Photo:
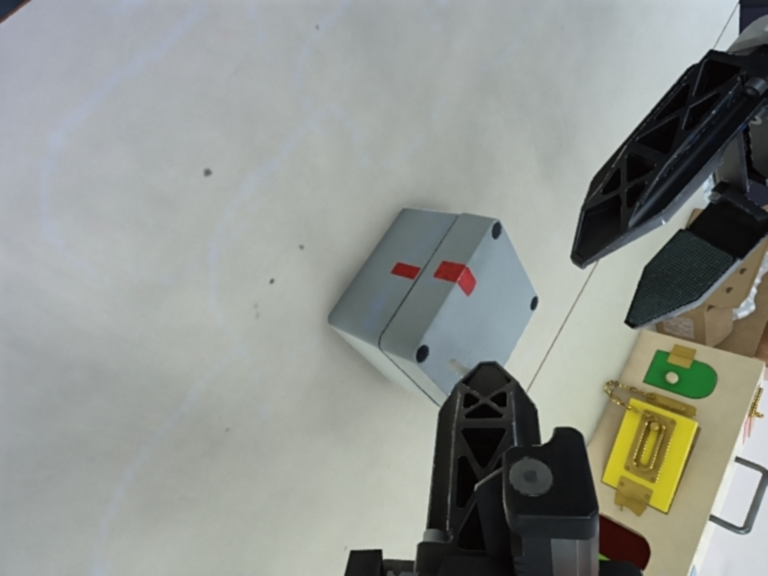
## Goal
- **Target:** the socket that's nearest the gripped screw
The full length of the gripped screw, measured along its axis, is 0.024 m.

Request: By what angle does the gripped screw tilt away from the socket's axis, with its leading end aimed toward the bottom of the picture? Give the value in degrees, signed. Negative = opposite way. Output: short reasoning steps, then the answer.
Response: Leading end at (450, 362)
10 mm back along its center line: (468, 374)
If it were straight, that would be at (472, 372)
The difference has a component of 4.0 px toward the bottom of the picture
At about 2.77 px/mm, that's 4.0 / 2.77 = 1.4 mm
Its back end leans asin(1.4 / 10) = 8° that way, so its leading end points toward the top of the picture
Final answer: -8
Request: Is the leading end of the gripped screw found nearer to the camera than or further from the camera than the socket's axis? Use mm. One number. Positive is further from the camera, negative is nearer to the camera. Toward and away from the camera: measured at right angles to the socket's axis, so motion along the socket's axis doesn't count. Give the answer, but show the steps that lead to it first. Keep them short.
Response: Leading end at (450, 362), socket at (422, 353)
Gap along the axis ≈ 20.5 mm
Pushed straight in, it lands at (410, 346)
Its miss has a component of 14.0 px nearer to the camera
Scale that way ≈ 1.45 px/mm
Offset = 14.0 / 1.45 = 9.7 mm
Final answer: -9.7
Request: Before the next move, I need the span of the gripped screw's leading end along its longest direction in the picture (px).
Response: 11 px
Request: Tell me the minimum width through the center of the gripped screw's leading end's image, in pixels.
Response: 7 px
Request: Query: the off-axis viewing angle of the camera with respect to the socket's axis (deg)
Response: 54 degrees
